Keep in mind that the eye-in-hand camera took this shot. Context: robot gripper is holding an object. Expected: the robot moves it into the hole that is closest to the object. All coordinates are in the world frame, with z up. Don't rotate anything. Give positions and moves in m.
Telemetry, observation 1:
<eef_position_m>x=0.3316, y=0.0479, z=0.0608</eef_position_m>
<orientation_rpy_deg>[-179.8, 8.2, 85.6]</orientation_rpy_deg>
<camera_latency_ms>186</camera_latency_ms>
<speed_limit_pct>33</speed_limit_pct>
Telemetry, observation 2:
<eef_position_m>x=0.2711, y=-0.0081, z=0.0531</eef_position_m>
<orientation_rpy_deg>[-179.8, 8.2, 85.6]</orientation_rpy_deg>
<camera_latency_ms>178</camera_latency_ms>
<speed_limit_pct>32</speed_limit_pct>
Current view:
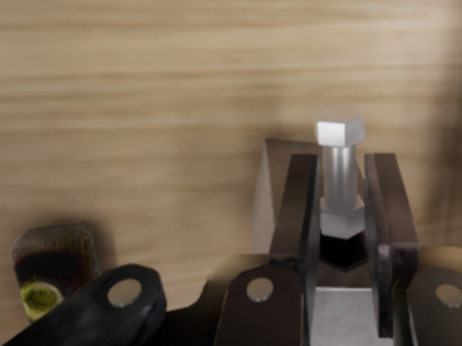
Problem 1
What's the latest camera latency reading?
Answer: 178 ms
